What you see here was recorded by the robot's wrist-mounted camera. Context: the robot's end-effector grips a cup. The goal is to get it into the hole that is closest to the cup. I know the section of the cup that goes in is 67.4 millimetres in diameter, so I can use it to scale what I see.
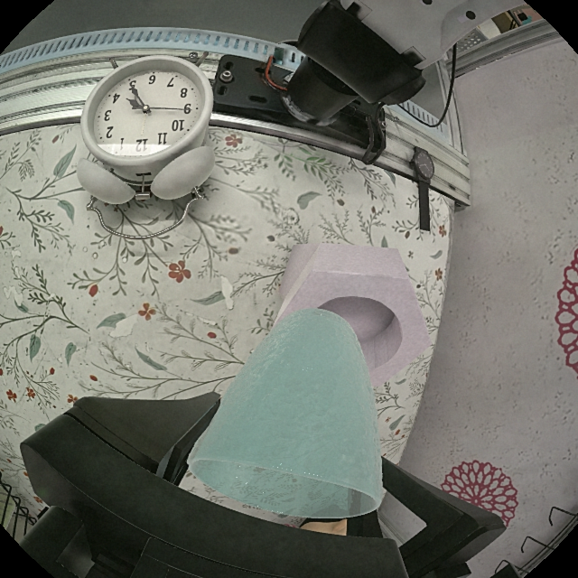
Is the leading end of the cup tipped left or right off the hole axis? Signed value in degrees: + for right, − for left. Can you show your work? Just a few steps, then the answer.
Leading end at (315, 341)
50 mm back along its center line: (302, 405)
If it were straight, that would be at (300, 406)
The difference has a component of 1.8 px right
At about 2.0 px/mm, that's 1.8 / 2.0 = 0.9 mm
Its back end leans asin(0.9 / 50) = 1° that way, so its leading end points left
=> -1
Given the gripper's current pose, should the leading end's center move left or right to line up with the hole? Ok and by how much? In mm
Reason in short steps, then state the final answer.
Leading end at (315, 341), hole at (352, 338)
Gap along the axis ≈ 13.8 mm
Pushed straight in, it lands at (318, 327)
Its miss has a component of 35.4 px left
Scale that way ≈ 1.46 px/mm
Offset = 35.4 / 1.46 = 24.2 mm
=> Right, 24.2 mm
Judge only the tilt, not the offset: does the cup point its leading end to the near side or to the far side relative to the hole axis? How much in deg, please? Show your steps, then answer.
If it were straight, the cup would be seen about 43° from end-on
It's seen about 41° from end-on
Its back end leans 43 - 41 = 2° to the near side, so its leading end points to the far side
=> Far side, 2°
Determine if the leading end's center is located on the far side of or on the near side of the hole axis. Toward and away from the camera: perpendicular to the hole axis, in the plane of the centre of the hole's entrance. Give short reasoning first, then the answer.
Leading end at (315, 341), hole at (352, 338)
Gap along the axis ≈ 13.8 mm
Pushed straight in, it lands at (318, 327)
Its miss has a component of 7.3 px to the near side
Scale that way ≈ 1.11 px/mm
Offset = 7.3 / 1.11 = 6.6 mm
=> Near side
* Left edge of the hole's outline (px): (302, 332)
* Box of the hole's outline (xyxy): [302, 296, 402, 372]
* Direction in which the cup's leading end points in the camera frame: [0.21, -0.49, 0.85]
